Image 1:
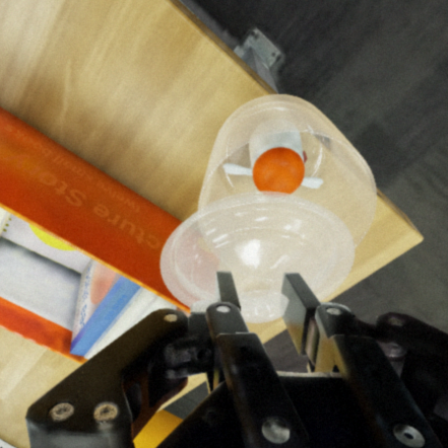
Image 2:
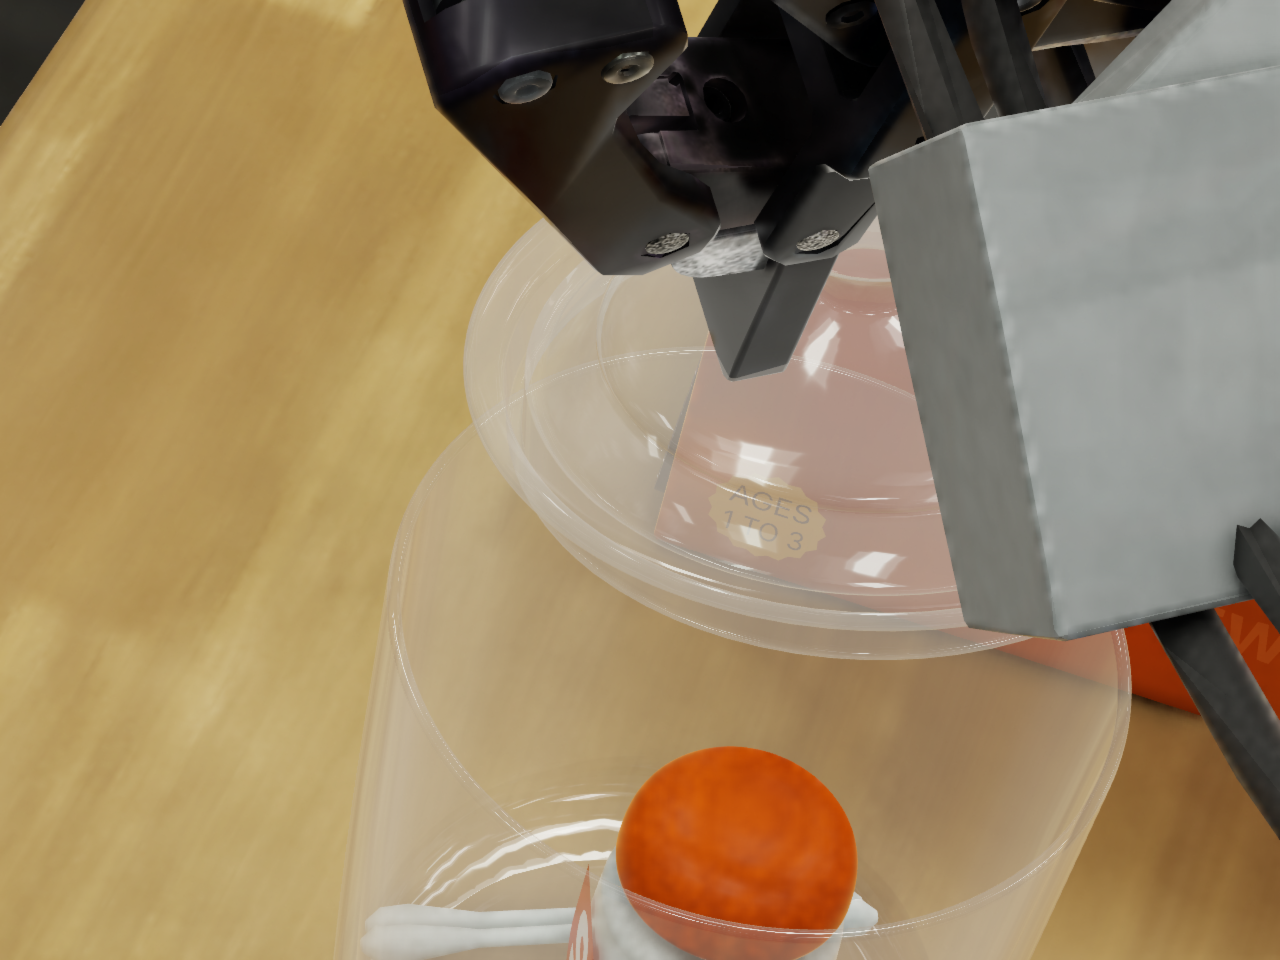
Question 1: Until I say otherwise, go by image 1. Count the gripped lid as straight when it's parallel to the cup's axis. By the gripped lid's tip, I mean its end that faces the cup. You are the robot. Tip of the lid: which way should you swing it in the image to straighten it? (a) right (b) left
a
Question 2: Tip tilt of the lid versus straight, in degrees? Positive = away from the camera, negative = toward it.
-12.9°
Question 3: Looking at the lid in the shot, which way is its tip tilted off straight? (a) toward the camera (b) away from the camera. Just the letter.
a
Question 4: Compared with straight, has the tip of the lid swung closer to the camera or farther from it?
closer
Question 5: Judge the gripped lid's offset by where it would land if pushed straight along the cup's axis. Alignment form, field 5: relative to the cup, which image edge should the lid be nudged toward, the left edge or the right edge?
Right edge
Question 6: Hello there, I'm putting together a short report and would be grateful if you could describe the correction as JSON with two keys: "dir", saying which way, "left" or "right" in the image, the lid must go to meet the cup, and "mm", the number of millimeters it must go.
{"dir": "right", "mm": 17.9}
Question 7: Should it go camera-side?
Yes.
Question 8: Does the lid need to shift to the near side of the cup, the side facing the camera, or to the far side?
near
